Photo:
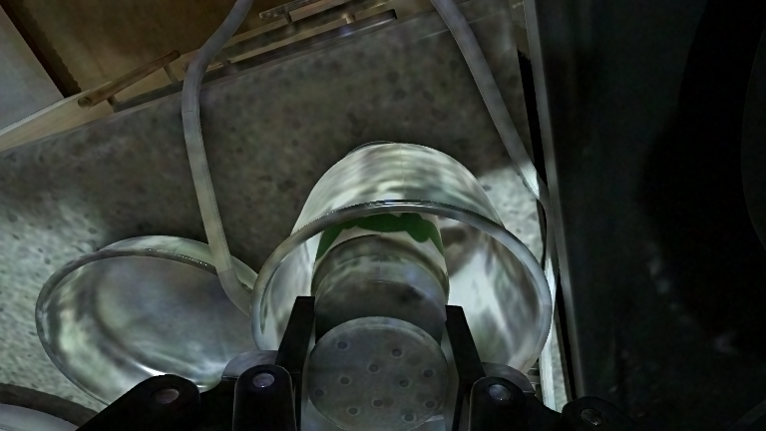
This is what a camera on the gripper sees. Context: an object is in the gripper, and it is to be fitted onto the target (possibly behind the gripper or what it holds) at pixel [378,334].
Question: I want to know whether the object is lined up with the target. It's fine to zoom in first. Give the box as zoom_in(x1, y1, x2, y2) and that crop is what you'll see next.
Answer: zoom_in(240, 211, 460, 431)
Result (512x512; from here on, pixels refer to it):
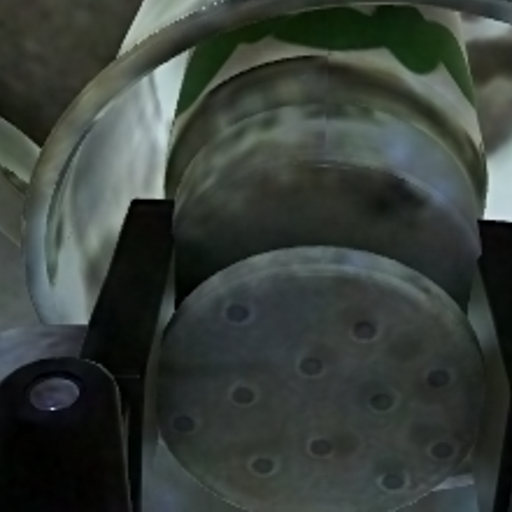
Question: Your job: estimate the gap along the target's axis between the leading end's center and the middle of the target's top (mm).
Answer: 11 mm
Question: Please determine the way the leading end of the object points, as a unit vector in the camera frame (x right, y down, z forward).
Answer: [0.00, -0.40, 0.91]
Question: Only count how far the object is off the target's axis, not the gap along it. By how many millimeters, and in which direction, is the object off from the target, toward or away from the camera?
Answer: 3 mm away from the camera
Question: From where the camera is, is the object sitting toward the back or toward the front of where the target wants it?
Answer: back
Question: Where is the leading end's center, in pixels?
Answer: (319, 375)
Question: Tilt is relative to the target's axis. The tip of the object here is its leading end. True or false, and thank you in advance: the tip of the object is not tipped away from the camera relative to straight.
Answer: False
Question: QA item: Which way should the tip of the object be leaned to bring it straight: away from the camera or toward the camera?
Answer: The tip should be leaned 7° toward the camera.
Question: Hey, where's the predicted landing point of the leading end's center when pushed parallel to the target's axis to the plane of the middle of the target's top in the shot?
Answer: (321, 304)
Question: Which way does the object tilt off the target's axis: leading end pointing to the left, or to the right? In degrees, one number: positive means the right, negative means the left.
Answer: 0
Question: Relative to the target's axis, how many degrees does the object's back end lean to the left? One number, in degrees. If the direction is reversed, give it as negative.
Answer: 0
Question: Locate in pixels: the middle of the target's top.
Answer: (323, 287)
